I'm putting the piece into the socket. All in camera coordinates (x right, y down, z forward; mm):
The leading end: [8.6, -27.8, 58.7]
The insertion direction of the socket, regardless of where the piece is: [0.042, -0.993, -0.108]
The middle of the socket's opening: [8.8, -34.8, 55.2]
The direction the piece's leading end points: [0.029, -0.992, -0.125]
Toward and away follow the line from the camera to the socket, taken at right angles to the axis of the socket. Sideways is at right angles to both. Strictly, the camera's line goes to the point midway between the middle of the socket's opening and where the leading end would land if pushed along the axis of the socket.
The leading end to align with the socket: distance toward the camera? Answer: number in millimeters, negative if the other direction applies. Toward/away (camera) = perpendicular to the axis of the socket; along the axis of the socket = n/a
2.7
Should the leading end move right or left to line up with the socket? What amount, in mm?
0.2 mm right
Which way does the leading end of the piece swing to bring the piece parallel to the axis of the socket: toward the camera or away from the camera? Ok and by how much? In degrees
1° away
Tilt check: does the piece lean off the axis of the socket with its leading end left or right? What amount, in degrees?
1° left
